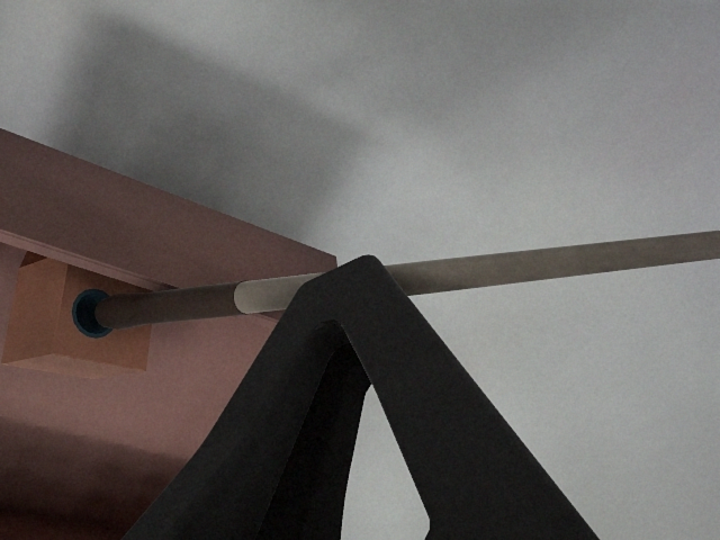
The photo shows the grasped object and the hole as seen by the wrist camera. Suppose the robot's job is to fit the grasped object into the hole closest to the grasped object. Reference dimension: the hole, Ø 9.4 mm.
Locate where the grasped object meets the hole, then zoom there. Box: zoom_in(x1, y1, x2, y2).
zoom_in(70, 240, 210, 380)
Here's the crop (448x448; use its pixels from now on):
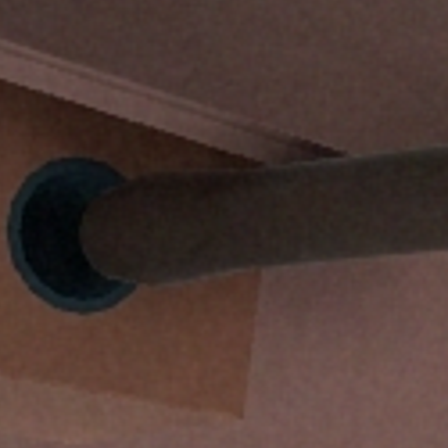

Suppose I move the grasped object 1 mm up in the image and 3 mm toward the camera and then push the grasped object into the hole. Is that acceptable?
No. Tilt the grasped object's back end 4° up in the image, pivoting on its leading end. Then make that move, and guide it straight in.

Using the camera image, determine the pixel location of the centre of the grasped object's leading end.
(122, 233)

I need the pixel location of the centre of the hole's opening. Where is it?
(81, 234)

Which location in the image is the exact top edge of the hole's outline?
(64, 170)

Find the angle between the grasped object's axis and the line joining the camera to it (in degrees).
33°

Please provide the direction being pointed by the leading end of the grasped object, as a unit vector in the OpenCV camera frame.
[-0.80, 0.10, 0.59]

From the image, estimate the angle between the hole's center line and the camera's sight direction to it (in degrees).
33°

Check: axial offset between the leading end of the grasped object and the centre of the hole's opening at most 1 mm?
yes

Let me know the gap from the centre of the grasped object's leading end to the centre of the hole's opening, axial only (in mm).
1 mm

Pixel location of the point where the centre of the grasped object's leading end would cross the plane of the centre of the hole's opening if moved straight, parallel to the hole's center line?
(117, 235)
